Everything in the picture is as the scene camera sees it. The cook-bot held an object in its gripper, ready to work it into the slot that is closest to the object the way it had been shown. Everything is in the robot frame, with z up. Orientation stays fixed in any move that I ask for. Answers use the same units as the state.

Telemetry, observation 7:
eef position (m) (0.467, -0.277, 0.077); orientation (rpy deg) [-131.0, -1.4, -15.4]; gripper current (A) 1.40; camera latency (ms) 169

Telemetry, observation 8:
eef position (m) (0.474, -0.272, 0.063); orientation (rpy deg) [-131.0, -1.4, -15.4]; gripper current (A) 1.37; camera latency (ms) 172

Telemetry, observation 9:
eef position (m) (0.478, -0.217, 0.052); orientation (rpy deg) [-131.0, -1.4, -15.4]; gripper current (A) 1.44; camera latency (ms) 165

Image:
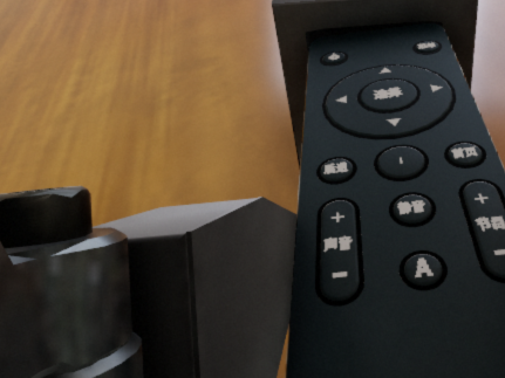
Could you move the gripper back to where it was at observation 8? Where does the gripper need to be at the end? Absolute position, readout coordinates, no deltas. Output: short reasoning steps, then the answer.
Now at (0.478, -0.217, 0.052)
Move by (-0.004, -0.055, 0.011)
x: 0.478 - 0.004 = 0.474
y: -0.217 - 0.055 = -0.272
z: 0.052 + 0.011 = 0.063
So: (0.474, -0.272, 0.063)
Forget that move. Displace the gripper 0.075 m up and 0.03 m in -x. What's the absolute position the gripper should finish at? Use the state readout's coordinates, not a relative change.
(0.448, -0.217, 0.127)
